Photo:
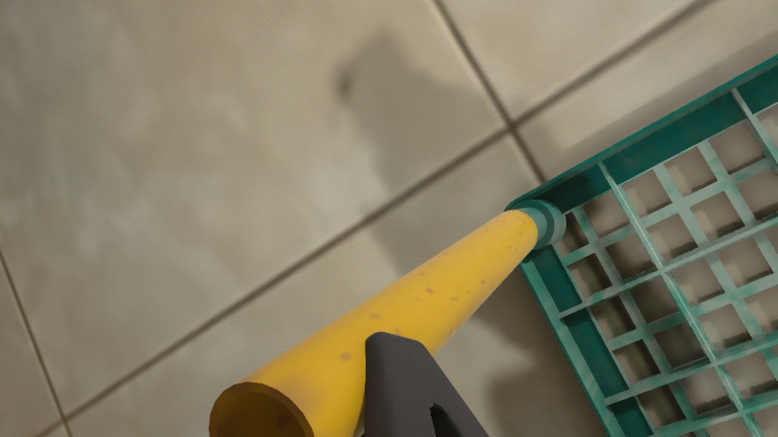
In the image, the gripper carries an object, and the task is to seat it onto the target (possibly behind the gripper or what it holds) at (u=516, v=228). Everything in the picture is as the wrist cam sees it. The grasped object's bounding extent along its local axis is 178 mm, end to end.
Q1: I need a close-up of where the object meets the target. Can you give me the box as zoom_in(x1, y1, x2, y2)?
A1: zoom_in(450, 170, 570, 290)
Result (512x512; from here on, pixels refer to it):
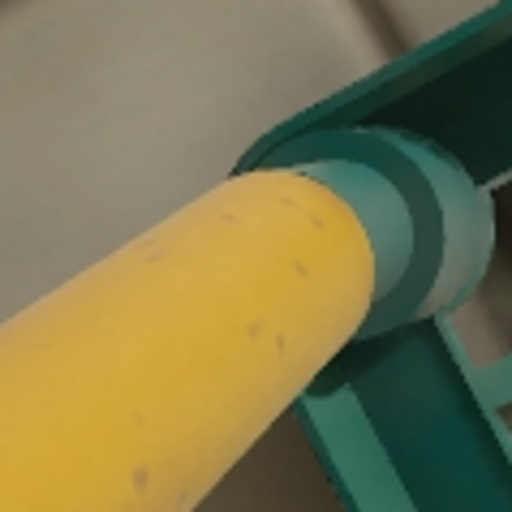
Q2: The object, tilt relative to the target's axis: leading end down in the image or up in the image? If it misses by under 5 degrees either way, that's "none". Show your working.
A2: Leading end at (272, 270)
50 mm back along its center line: (140, 380)
If it were straight, that would be at (101, 311)
The difference has a component of 76.3 px down in the image
At about 12.55 px/mm, that's 76.3 / 12.55 = 6.1 mm
Its back end leans asin(6.1 / 50) = 7° that way, so its leading end points up in the image
=> Up
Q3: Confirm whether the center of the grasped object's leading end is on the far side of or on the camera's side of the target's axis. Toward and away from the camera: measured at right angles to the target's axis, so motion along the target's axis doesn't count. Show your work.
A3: Leading end at (272, 270), target at (281, 247)
Gap along the axis ≈ 9.4 mm
Pushed straight on, it lands at (298, 263)
Its miss has a component of 12.2 px towards the camera
Scale that way ≈ 9.76 px/mm
Offset = 12.2 / 9.76 = 1.2 mm
=> Camera's side
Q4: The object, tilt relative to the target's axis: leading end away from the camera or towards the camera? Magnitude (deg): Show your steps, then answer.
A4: Leading end at (272, 270)
50 mm back along its center line: (140, 380)
If it were straight, that would be at (101, 311)
The difference has a component of 21.1 px towards the camera
At about 11.88 px/mm, that's 21.1 / 11.88 = 1.8 mm
Its back end leans asin(1.8 / 50) = 2° that way, so its leading end points away from the camera
=> Away, 2 degrees
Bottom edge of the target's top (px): (300, 324)
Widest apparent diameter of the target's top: 156 px
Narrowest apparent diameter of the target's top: 150 px
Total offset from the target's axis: 2.3 mm
